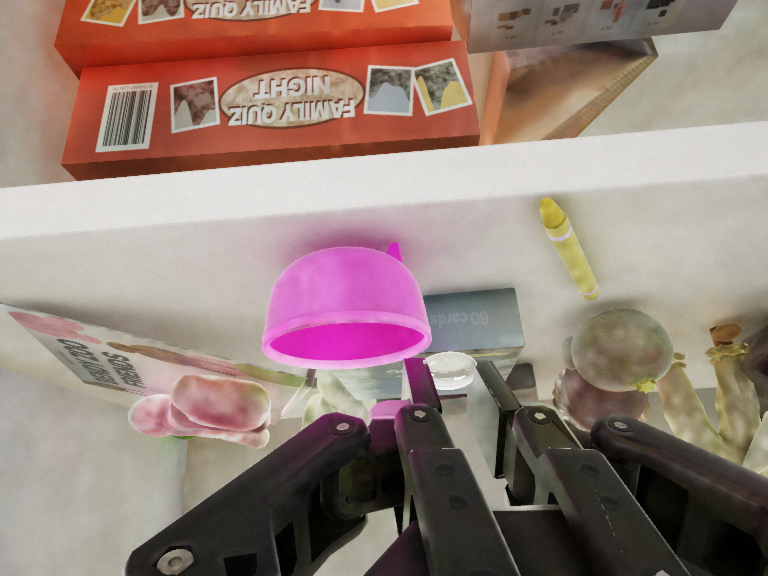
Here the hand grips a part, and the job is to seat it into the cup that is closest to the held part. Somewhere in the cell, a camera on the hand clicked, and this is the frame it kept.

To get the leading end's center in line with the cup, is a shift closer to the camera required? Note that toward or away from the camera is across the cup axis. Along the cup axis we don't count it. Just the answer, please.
no
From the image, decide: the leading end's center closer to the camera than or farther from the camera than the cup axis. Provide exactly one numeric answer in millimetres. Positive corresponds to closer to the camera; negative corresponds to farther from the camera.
3.2
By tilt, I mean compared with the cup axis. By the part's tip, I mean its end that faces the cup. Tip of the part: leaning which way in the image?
Right
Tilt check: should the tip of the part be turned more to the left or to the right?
left
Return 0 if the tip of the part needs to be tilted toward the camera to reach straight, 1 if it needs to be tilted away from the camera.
0
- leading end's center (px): [447, 362]
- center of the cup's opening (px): [348, 348]
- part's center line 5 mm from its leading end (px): [448, 375]
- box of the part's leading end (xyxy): [419, 348, 475, 374]
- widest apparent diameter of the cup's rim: 158 px
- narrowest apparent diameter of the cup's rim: 44 px
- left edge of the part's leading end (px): [419, 363]
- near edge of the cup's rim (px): [338, 322]
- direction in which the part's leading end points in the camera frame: [-0.02, -0.81, 0.59]
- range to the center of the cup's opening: 17.6 cm
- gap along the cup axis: 8.3 mm
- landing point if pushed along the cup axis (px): [444, 338]
